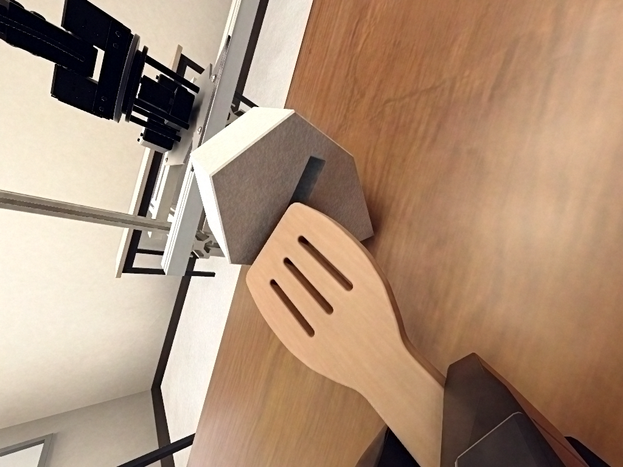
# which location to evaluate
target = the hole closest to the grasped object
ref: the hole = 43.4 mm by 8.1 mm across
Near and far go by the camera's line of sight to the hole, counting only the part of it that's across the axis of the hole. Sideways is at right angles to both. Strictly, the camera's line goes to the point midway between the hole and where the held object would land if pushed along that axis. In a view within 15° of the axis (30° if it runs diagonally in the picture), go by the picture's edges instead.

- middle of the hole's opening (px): (296, 206)
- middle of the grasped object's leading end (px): (273, 241)
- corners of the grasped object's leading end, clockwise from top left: (292, 200), (303, 204), (256, 275), (243, 276)
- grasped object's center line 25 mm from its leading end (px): (314, 286)
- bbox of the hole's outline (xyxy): [267, 152, 326, 253]
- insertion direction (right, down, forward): [-0.56, -0.45, 0.70]
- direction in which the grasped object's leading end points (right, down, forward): [-0.64, -0.59, 0.50]
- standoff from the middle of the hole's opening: 5 mm
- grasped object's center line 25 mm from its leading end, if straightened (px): (308, 279)
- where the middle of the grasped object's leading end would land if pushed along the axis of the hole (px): (268, 235)
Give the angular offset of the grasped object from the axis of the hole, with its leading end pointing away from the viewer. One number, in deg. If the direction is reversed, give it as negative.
-14
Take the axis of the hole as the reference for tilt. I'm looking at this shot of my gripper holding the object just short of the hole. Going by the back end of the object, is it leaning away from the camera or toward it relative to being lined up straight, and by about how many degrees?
Away from the camera, 14°
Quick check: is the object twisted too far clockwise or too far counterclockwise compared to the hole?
clockwise
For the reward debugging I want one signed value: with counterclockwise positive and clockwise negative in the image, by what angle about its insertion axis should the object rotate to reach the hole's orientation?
4°
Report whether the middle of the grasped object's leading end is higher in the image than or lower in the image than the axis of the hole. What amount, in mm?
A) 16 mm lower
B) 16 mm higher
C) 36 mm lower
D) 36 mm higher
A
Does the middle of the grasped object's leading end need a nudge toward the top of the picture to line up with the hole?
yes
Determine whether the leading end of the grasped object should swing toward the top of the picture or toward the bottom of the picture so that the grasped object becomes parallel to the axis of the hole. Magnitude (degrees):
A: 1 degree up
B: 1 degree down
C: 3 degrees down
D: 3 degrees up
C
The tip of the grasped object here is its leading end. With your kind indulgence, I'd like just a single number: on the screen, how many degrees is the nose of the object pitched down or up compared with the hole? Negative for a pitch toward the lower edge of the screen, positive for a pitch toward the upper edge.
+3°
